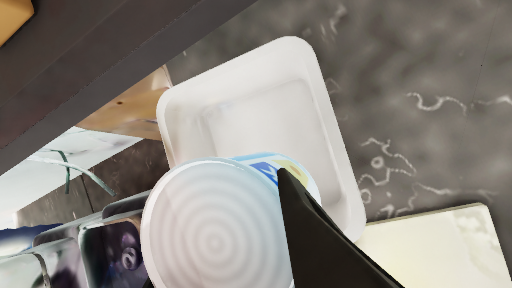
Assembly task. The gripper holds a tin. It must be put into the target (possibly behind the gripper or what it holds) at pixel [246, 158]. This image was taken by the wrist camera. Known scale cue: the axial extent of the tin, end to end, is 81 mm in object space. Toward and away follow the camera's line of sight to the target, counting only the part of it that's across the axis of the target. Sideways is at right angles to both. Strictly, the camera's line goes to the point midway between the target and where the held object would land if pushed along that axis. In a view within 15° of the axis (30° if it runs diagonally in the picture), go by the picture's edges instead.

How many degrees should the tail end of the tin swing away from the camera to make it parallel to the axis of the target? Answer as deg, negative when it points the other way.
1

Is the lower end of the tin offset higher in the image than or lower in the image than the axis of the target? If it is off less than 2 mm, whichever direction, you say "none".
Lower

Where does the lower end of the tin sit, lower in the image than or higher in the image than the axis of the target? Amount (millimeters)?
Lower, 38.3 mm

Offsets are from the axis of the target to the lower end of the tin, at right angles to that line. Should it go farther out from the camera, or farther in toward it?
Farther out from the camera, 16.4 mm.

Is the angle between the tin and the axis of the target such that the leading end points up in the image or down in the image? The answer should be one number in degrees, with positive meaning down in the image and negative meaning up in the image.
1
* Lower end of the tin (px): (267, 203)
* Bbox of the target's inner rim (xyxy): [159, 40, 359, 259]
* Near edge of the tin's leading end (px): (316, 183)
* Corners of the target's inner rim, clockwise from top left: (159, 102), (298, 40), (359, 232), (202, 259)
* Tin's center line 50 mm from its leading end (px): (239, 224)
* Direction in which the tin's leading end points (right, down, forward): [0.33, 0.00, 0.94]
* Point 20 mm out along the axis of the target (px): (236, 161)
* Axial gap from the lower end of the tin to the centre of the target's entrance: 37.8 mm
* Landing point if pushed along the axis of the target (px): (281, 192)
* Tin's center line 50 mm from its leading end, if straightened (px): (238, 227)
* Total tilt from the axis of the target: 2°
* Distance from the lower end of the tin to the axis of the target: 41.7 mm
